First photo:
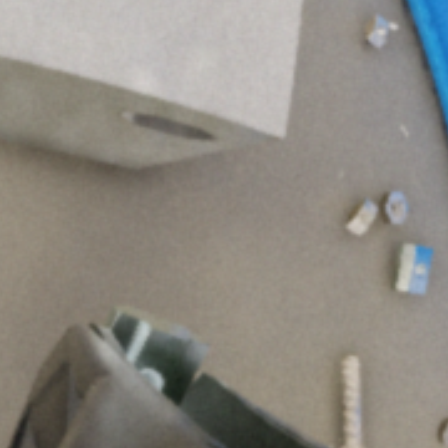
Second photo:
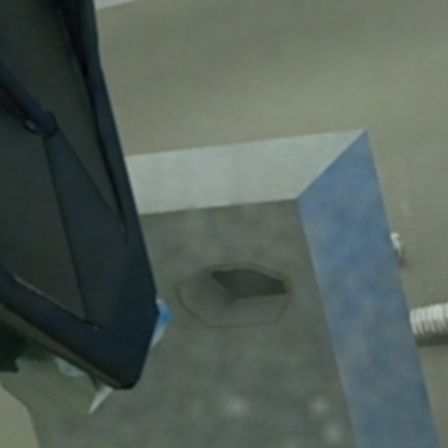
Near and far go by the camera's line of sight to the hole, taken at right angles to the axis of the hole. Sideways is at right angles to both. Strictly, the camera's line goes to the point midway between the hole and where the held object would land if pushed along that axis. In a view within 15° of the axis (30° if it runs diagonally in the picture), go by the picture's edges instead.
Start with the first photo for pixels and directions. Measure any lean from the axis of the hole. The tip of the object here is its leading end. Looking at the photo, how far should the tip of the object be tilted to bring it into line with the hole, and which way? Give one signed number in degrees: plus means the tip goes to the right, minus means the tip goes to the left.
-15°

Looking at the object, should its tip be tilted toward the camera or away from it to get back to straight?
away

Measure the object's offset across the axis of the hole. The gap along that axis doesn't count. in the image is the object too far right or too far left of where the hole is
too far right

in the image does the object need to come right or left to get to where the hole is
left

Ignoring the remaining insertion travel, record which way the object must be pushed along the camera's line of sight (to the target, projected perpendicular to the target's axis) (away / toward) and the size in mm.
Away, 12.1 mm
